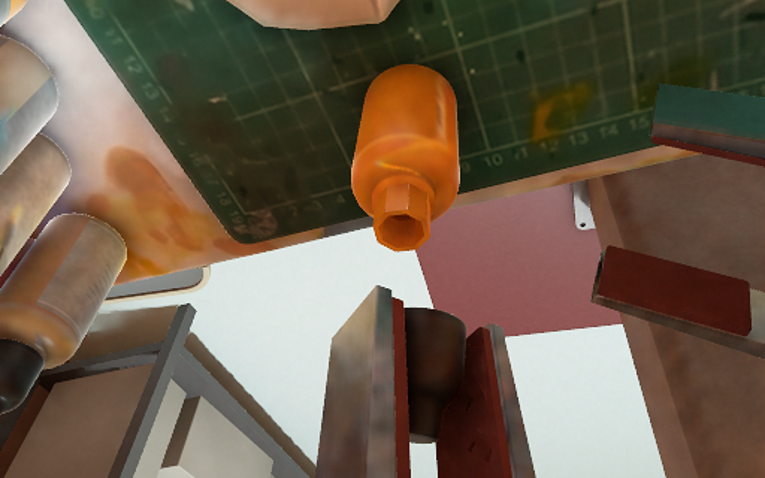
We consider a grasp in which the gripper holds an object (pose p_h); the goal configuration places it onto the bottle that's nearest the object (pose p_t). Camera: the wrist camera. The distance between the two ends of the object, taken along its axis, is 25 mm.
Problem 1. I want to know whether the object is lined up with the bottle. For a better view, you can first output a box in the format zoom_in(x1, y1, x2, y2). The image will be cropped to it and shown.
zoom_in(200, 88, 590, 478)
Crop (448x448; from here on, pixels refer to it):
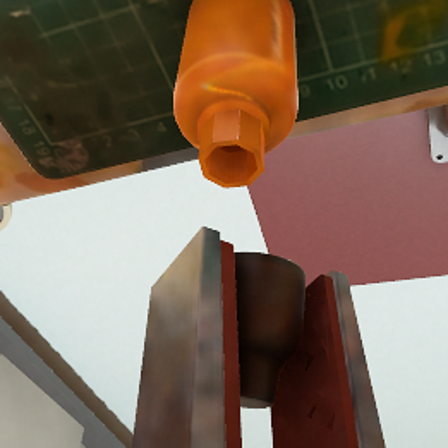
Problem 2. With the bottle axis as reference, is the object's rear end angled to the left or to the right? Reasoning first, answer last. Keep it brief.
Leading end at [255, 271]
20 mm back along its center line: [246, 375]
If it were straight, that would be at [253, 361]
The difference has a component of 5.6 px to the left
At about 5.71 px/mm, that's 5.6 / 5.71 = 1.0 mm
Its rear end leans asin(1.0 / 20) = 3° that way, so its leading end points to the right
=> left
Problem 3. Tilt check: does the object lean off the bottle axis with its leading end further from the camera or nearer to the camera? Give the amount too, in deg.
18° nearer
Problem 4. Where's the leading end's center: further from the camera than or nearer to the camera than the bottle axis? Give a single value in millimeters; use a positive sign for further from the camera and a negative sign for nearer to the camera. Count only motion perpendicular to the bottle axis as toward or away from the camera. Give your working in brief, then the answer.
Leading end at [255, 271], bottle at [231, 164]
Gap along the axis ≈ 30.2 mm
Pushed straight on, it lands at [258, 166]
Its miss has a component of 0.7 px further from the camera
Scale that way ≈ 3.33 px/mm
Offset = 0.7 / 3.33 = 0.2 mm
=> +0.2
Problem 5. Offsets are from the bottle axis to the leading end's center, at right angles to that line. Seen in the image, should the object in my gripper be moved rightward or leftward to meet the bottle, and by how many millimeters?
Leftward, 6.2 mm
